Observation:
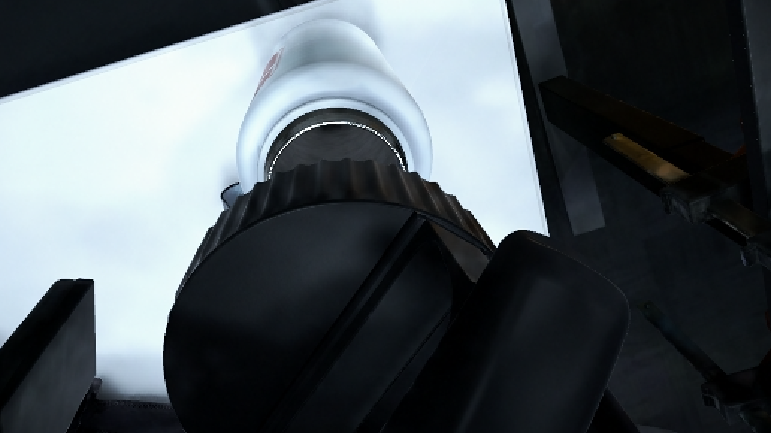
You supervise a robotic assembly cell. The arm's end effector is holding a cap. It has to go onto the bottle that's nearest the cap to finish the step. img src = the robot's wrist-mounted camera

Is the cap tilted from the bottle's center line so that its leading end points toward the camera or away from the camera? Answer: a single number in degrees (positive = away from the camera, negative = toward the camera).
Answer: 0

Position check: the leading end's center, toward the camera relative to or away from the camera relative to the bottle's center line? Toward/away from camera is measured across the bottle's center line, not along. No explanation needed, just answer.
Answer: Toward

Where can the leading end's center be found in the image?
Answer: [344, 303]

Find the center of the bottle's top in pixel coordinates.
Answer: [337, 189]

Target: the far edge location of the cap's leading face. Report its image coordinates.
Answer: [356, 426]

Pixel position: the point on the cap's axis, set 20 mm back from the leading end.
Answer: [349, 362]

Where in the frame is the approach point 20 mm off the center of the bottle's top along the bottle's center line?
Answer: [339, 210]

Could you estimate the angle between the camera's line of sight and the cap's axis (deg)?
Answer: 33°

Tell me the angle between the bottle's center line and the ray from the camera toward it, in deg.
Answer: 22°

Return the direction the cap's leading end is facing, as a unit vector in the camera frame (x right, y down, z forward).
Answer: [-0.01, -0.33, 0.94]

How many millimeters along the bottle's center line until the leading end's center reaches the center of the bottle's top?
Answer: 107 mm

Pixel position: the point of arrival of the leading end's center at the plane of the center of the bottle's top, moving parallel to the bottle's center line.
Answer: [331, 151]

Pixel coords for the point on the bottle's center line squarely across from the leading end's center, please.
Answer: [354, 364]
